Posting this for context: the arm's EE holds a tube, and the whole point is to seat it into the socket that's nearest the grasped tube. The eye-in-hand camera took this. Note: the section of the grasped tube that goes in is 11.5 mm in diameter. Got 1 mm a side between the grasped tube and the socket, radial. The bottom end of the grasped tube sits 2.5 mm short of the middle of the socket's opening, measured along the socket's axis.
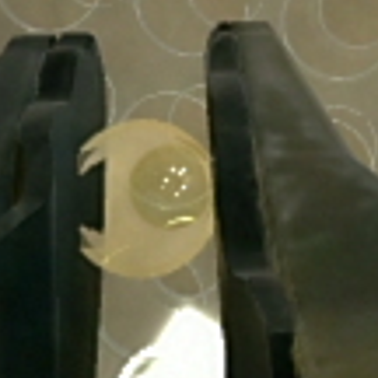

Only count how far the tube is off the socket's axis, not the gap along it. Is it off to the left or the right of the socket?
right

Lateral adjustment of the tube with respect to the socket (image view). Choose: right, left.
Left
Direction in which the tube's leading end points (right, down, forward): [-0.03, 0.18, 0.98]
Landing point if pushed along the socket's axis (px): (175, 182)

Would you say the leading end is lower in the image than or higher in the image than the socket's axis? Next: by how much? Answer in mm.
Lower, 4 mm
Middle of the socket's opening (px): (169, 150)
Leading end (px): (171, 185)

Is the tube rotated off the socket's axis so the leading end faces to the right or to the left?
Left

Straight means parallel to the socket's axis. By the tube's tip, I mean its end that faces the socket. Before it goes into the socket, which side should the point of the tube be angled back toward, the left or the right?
It should be angled back toward the right.
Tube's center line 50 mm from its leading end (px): (155, 192)
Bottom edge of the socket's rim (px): (169, 207)
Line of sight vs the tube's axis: 2 degrees

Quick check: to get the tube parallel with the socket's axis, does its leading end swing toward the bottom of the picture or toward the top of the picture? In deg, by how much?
Up, 8 degrees

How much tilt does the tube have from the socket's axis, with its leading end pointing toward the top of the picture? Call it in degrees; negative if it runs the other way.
-8
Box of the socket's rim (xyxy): [114, 94, 223, 206]
